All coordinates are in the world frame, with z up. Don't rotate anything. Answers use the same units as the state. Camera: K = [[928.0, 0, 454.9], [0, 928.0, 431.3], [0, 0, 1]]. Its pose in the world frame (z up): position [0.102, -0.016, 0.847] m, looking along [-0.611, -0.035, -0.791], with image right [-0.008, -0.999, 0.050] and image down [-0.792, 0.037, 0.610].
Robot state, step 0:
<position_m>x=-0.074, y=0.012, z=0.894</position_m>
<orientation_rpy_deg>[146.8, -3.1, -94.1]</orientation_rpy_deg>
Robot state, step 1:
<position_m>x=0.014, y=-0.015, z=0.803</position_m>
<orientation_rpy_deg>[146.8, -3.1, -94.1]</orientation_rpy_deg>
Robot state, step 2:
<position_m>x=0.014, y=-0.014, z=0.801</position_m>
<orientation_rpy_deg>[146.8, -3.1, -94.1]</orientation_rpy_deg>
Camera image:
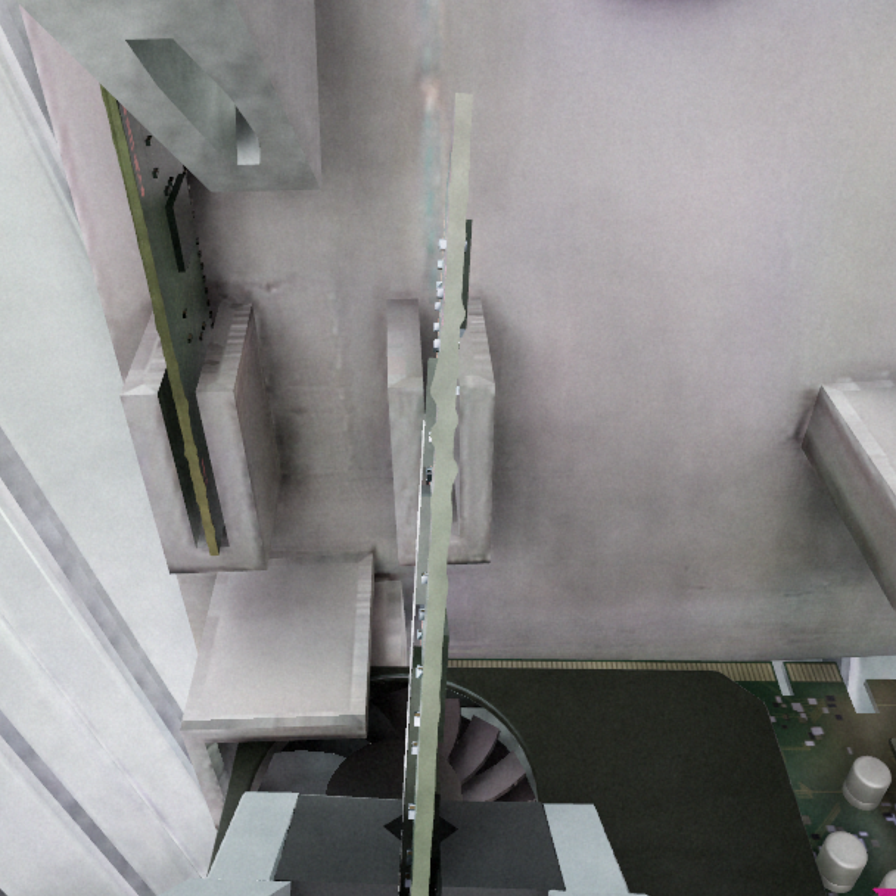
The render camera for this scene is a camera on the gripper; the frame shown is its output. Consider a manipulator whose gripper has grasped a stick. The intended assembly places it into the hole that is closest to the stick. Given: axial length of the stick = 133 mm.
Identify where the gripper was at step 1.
x=0.014, y=-0.015, z=0.803

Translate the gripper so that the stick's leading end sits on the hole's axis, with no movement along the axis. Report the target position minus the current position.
x=0.005, y=0.020, z=0.007
